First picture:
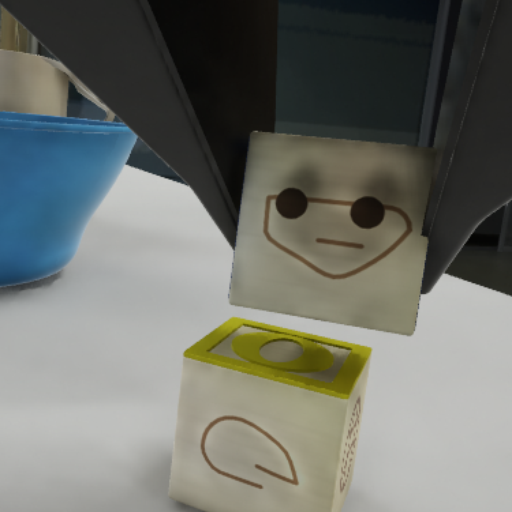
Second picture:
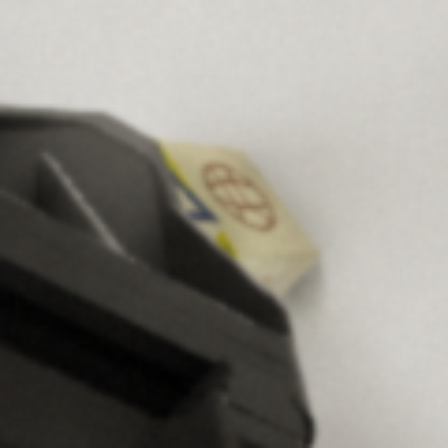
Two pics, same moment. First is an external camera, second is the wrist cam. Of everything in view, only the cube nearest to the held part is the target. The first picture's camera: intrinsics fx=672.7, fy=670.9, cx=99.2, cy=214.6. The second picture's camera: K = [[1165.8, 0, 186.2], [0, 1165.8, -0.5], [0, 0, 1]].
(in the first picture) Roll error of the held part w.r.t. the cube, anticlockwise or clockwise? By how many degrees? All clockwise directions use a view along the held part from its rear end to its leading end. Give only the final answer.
Anticlockwise, 10°
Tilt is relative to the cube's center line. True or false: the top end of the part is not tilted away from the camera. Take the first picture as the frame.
False
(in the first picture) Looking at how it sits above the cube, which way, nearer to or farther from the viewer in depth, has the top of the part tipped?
Away from the viewer
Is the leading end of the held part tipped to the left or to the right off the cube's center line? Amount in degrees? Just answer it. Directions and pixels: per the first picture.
0°
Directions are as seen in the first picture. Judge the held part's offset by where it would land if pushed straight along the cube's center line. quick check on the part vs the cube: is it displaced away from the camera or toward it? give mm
toward the camera, 4.0 mm
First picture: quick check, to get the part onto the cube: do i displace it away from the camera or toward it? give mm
away from the camera, 4.0 mm
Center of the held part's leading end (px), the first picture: (318, 304)
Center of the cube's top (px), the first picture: (281, 349)
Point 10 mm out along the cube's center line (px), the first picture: (288, 299)
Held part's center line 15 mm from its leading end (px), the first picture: (330, 222)
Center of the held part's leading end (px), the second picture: (135, 237)
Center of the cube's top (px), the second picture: (146, 247)
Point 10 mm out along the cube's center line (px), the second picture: (111, 247)
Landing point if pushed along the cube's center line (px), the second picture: (173, 237)
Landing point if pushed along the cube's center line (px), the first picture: (310, 361)
